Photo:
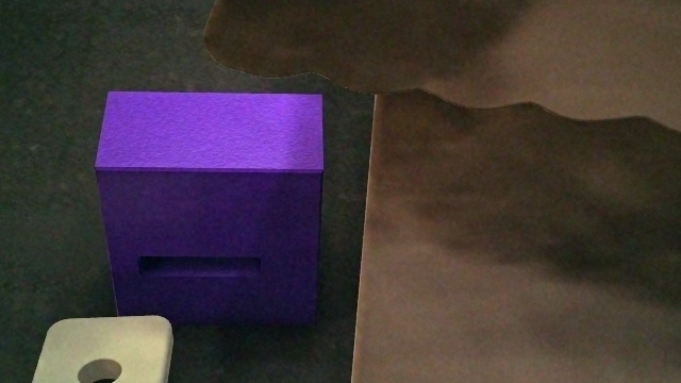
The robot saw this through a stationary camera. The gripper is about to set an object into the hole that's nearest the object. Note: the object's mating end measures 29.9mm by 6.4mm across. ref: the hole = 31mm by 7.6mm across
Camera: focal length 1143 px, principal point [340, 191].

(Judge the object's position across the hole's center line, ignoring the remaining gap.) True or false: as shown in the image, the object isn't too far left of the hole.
False
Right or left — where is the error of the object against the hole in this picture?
Left
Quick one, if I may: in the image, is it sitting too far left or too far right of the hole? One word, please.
left
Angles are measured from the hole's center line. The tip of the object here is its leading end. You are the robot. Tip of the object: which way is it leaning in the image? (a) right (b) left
a
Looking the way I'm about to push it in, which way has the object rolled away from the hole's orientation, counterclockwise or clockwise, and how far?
Counterclockwise, 4°.
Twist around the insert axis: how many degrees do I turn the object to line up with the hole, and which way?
4°, clockwise
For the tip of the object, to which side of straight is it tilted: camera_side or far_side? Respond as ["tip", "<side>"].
["tip", "far_side"]
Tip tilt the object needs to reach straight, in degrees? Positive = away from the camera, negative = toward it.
-14°
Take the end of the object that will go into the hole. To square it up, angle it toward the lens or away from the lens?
Toward the lens
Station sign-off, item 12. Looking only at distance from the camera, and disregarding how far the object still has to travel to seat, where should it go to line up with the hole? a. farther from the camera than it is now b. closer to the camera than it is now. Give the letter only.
b
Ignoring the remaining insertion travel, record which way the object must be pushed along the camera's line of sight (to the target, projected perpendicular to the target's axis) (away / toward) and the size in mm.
Toward, 5.5 mm
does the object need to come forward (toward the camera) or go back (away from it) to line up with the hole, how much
forward, 5.5 mm
